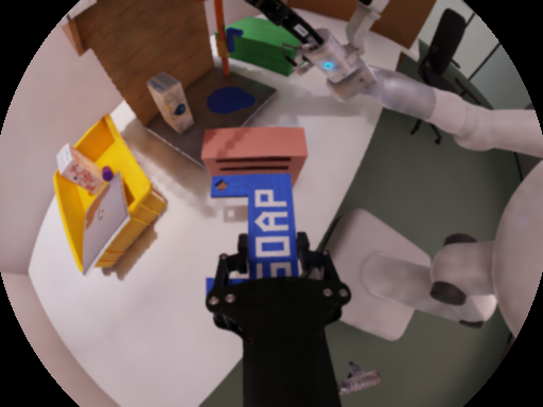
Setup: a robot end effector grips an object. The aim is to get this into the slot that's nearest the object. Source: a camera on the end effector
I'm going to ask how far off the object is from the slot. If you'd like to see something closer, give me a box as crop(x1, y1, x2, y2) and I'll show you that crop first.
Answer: crop(140, 140, 340, 340)
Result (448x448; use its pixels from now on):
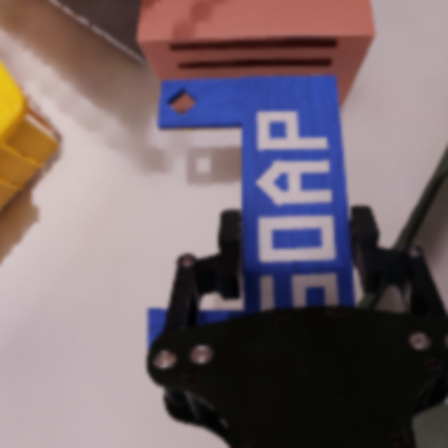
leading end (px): [248, 80]
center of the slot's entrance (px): [253, 44]
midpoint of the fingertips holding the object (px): [296, 230]
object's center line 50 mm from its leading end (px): [248, 181]
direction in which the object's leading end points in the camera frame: [-0.04, -0.92, 0.39]
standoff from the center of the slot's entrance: 20.1 mm
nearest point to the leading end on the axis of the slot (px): [254, 81]
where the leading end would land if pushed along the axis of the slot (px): [248, 43]

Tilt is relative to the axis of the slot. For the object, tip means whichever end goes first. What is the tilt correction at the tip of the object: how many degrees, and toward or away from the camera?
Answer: 7° toward the camera

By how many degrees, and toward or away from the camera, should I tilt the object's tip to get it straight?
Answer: 7 degrees, toward the camera.

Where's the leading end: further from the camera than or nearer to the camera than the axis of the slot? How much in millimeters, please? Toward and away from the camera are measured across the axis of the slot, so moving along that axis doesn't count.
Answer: Hard to tell from this view: somewhere between 9.0 mm nearer and 1.0 mm further. A closer look or another angle would help.

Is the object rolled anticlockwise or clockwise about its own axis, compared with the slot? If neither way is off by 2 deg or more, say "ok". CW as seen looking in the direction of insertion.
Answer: ok

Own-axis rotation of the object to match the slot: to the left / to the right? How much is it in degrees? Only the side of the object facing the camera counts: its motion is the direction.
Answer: right, 1 deg

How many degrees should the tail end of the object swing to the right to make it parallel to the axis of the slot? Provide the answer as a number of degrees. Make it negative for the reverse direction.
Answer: 1
